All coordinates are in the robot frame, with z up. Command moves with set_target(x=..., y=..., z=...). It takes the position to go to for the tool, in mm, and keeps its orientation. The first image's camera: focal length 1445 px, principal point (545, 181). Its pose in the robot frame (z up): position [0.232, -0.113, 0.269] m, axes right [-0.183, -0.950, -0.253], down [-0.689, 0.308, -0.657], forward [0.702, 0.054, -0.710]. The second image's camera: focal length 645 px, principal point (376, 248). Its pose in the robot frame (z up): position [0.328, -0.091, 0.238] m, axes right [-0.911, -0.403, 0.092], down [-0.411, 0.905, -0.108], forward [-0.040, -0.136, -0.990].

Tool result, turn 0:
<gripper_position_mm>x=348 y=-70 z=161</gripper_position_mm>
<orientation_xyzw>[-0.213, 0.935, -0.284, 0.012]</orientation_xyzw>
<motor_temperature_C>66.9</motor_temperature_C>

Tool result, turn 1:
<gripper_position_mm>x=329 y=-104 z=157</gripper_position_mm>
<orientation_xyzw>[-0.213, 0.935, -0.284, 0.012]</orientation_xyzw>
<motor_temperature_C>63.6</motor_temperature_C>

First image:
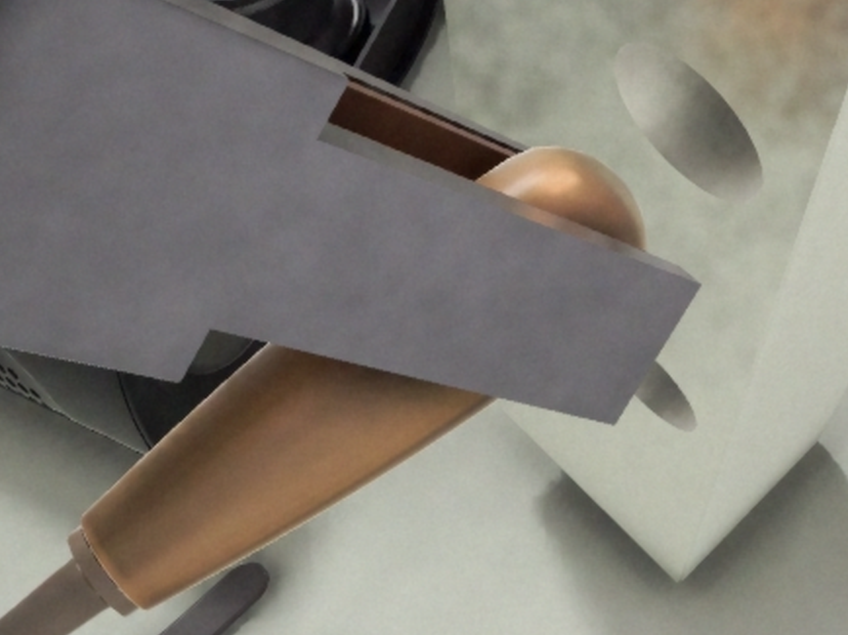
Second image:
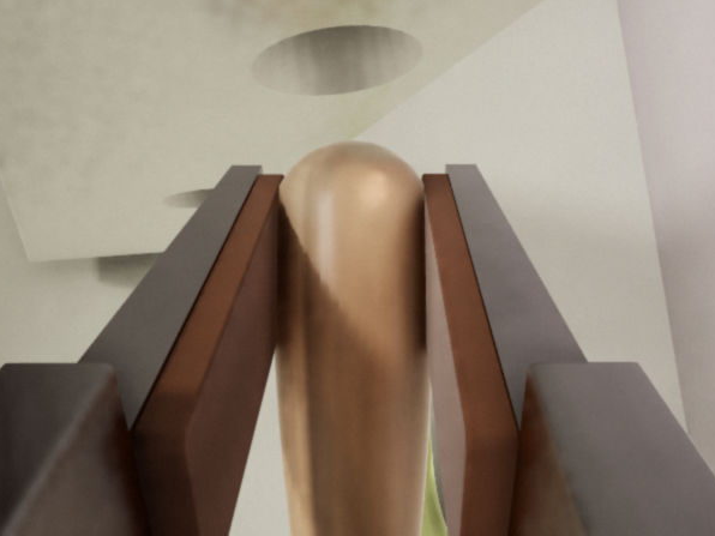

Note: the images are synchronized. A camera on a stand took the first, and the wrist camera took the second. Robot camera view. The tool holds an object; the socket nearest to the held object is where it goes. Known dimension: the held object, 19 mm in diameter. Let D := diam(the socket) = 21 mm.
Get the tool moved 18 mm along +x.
set_target(x=347, y=-104, z=157)
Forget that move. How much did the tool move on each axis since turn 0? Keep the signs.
x=-19 y=-34 z=-4
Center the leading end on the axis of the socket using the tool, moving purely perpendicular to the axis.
set_target(x=329, y=-104, z=157)
